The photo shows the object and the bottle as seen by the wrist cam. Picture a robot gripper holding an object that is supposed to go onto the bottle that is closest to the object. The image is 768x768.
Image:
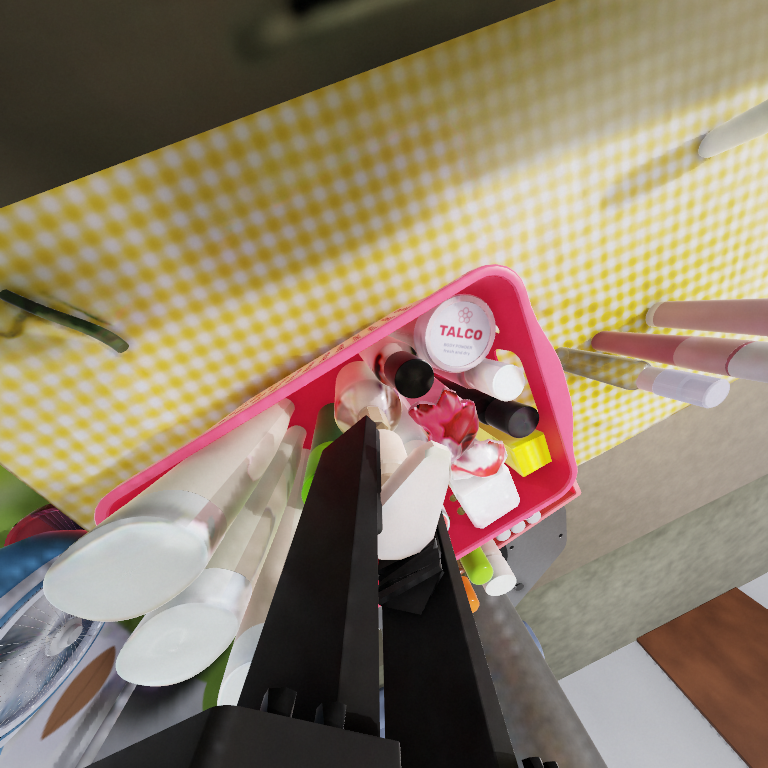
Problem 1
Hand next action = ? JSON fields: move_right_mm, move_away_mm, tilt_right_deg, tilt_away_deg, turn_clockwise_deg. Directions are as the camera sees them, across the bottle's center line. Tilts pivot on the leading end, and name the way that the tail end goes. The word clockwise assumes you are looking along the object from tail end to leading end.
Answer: {"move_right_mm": 0.5, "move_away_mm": 10.0, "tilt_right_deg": 4, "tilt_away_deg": -3, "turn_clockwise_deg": 0}
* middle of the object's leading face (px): (380, 448)
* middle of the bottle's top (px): (376, 432)
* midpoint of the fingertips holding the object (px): (378, 462)
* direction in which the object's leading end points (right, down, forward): [-0.12, -0.38, 0.92]
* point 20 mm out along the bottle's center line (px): (381, 449)
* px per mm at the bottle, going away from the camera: 1.3
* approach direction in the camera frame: [-0.18, -0.31, 0.93]
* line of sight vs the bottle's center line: 31.0 degrees
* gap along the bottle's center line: 33 mm
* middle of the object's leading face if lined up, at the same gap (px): (385, 464)
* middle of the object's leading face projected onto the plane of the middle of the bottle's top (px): (371, 419)
